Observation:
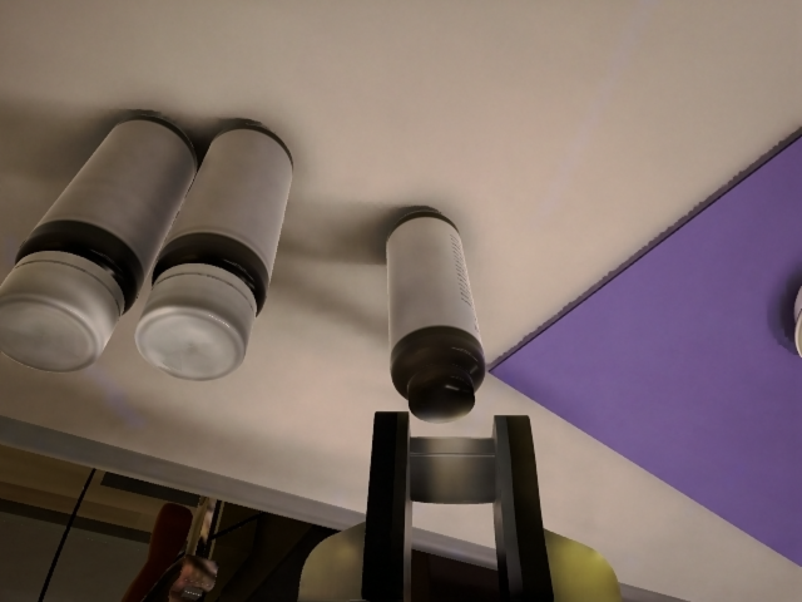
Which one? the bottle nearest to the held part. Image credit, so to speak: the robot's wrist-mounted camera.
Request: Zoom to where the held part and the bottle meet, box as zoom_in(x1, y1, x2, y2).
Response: zoom_in(340, 330, 510, 500)
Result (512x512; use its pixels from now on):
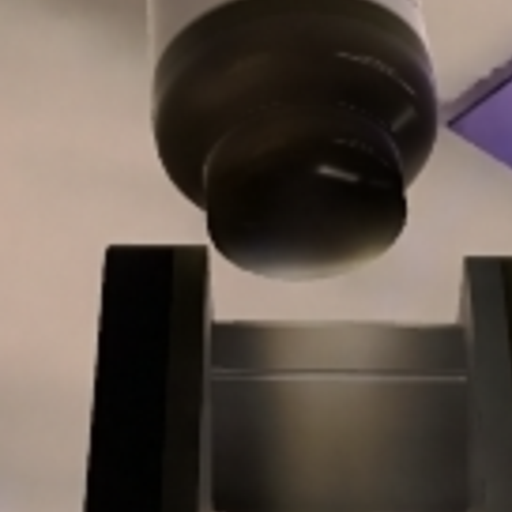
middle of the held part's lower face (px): (340, 323)
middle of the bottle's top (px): (306, 218)
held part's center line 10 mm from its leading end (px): (341, 462)
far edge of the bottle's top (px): (314, 280)
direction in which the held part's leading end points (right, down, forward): [0.01, -0.97, 0.24]
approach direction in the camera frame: [-0.04, -0.65, 0.76]
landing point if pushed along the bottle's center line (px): (327, 222)
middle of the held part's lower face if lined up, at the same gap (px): (318, 320)
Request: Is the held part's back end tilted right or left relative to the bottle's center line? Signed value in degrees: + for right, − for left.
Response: -6
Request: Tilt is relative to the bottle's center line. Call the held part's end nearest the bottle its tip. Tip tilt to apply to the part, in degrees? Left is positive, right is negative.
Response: +6°
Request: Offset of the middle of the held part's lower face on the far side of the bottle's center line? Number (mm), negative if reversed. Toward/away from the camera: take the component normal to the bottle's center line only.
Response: 0.7
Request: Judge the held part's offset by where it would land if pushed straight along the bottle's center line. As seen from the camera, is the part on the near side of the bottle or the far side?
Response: far
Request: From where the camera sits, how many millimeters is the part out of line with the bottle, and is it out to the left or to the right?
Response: 1.6 mm, to the right
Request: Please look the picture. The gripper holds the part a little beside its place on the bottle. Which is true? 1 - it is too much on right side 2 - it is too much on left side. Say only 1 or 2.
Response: 1
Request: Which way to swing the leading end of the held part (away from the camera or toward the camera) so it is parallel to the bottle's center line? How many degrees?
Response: away, 35°
